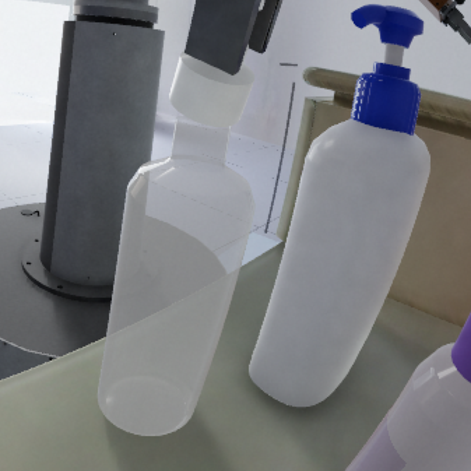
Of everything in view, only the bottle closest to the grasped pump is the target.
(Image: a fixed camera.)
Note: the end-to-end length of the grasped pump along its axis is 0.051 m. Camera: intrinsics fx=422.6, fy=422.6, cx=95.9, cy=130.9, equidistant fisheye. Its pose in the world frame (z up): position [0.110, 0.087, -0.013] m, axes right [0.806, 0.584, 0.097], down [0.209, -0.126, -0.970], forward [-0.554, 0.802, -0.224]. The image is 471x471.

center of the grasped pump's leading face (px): [205, 106]
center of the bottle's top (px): [197, 160]
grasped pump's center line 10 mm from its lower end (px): [212, 79]
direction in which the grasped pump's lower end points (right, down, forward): [-0.13, 0.83, 0.54]
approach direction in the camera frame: [-0.10, 0.97, 0.22]
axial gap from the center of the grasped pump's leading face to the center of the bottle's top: 18.6 mm
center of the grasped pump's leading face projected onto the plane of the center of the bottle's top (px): [196, 160]
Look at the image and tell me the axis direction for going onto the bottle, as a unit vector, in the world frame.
[0.00, 0.00, -1.00]
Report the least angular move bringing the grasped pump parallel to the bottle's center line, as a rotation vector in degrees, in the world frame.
[-15, -13, 0]
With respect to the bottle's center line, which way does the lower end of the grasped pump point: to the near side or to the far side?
far side
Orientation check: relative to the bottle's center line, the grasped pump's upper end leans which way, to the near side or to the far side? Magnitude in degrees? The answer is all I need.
19° to the near side
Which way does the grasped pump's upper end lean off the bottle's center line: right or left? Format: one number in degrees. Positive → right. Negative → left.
7
